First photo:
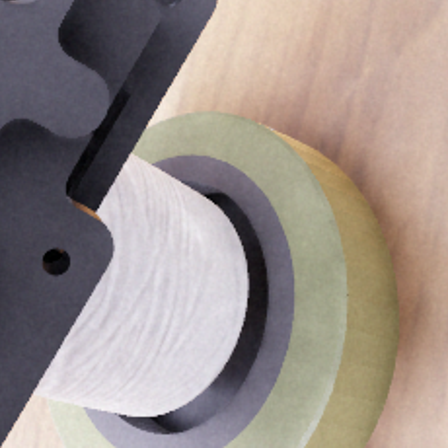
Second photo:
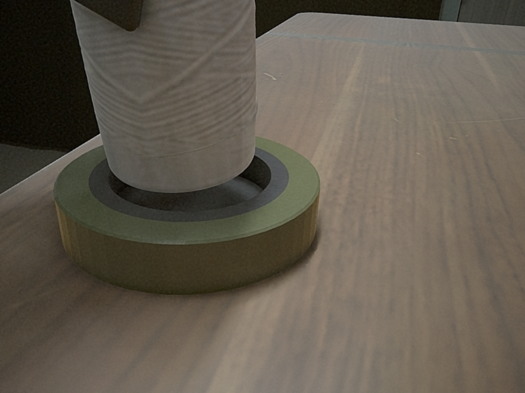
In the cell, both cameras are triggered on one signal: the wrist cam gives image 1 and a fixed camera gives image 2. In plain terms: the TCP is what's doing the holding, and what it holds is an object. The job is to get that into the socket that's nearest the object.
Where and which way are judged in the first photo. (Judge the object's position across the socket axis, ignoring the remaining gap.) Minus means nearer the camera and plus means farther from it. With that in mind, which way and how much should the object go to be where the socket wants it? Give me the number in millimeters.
+2.7 mm

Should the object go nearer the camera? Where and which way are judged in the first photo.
No

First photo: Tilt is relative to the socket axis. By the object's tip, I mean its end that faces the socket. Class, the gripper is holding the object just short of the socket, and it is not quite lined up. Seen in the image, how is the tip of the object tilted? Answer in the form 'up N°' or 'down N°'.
down 5°

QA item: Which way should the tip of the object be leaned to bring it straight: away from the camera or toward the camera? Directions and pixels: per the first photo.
The tip should be leaned 2° toward the camera.

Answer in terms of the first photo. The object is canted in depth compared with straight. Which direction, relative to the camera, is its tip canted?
Away from the camera

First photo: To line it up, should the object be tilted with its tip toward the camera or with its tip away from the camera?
Tilt it 2° with its tip toward the camera.
